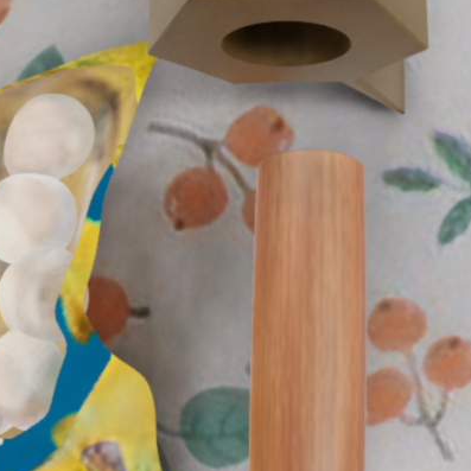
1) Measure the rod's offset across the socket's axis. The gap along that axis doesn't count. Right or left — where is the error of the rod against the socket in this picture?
Right
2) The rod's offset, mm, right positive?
6.1 mm
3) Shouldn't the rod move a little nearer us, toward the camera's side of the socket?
Yes
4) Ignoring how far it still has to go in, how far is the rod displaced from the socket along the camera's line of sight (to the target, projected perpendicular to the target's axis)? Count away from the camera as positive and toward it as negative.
+2.5 mm
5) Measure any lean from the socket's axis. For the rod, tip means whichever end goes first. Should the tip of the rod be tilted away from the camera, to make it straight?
No
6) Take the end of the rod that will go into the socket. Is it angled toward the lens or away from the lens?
Away from the lens
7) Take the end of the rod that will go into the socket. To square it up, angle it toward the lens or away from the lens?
Toward the lens
